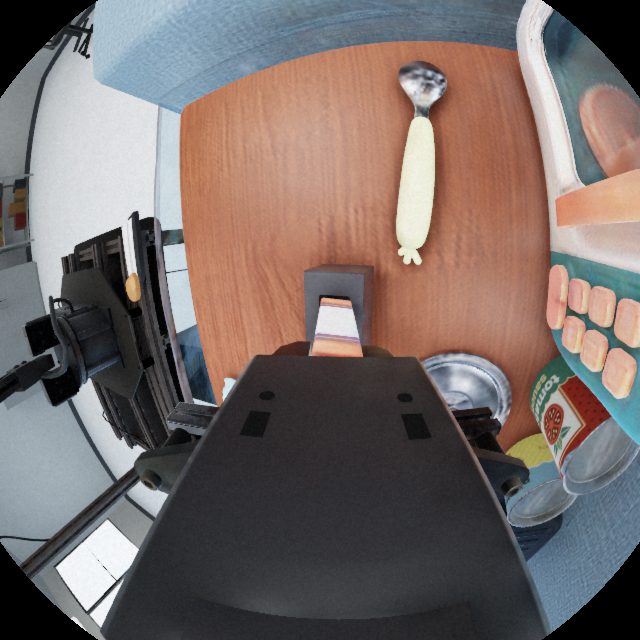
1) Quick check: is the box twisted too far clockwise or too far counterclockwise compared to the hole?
clockwise

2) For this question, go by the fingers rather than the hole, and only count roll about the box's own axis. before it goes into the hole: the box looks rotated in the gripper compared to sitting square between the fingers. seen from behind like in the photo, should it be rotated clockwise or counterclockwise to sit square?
counterclockwise

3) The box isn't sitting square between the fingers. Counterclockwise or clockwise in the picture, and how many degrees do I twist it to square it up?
Counterclockwise, 6°

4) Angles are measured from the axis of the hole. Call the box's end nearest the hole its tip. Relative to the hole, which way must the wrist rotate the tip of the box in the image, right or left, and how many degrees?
Right, 17 degrees
